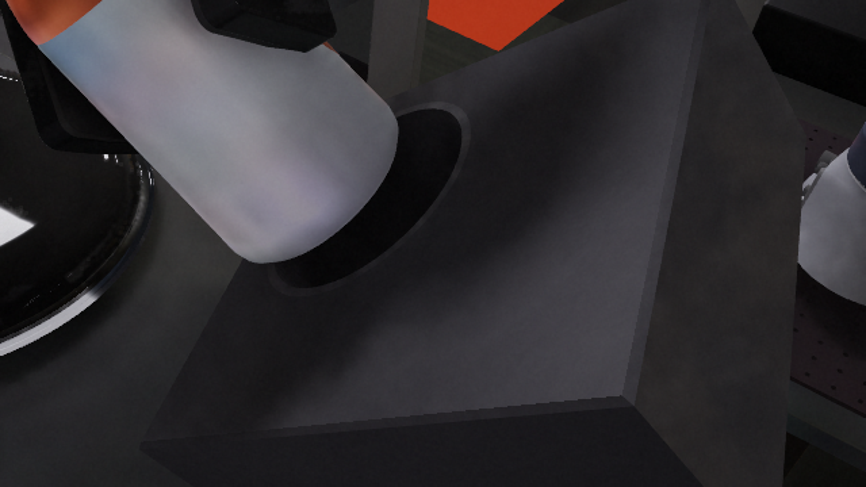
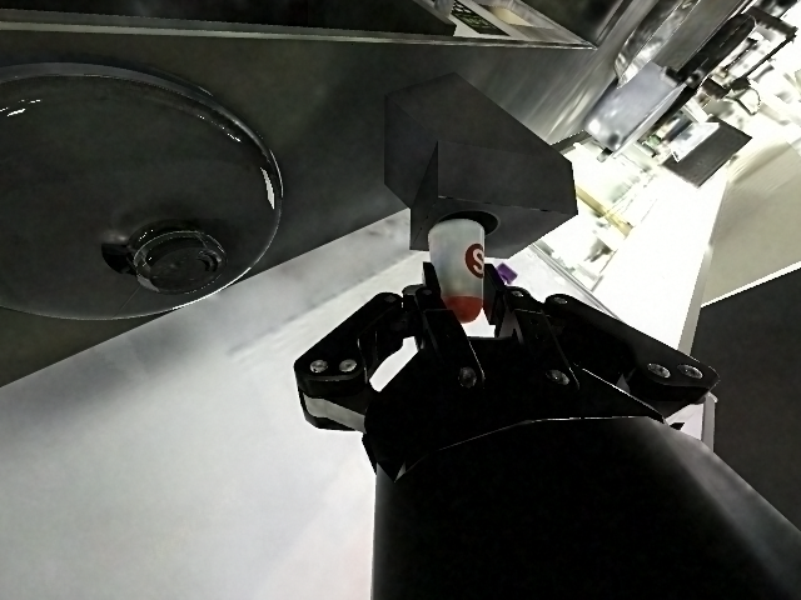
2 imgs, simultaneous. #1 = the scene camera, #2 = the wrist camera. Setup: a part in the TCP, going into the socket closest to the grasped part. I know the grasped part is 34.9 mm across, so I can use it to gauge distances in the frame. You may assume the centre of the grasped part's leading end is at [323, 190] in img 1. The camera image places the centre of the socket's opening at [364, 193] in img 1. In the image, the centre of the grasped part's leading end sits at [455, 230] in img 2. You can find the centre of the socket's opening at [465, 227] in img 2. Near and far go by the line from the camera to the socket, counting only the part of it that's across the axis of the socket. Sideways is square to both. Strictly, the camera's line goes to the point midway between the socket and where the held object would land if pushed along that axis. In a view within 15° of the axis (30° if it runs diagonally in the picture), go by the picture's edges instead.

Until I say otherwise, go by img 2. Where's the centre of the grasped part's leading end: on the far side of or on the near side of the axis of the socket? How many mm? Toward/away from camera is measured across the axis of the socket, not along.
near side, 2.8 mm
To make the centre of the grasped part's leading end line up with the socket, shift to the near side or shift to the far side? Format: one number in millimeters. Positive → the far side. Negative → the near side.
2.8
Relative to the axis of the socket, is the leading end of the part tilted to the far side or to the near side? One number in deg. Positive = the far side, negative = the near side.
-1.0
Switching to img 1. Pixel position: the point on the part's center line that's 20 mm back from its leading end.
[241, 106]
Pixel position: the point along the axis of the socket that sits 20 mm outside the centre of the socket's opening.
[282, 107]
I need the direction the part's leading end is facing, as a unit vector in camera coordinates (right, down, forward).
[0.57, 0.63, 0.53]
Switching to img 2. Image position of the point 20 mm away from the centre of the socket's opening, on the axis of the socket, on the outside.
[466, 256]
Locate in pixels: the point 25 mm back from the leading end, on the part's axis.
[456, 267]
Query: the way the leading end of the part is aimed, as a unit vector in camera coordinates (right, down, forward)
[0.01, -0.98, 0.20]
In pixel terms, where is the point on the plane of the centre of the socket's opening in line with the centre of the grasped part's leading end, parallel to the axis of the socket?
[455, 225]
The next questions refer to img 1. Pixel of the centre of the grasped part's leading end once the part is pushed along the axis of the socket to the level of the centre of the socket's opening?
[335, 202]
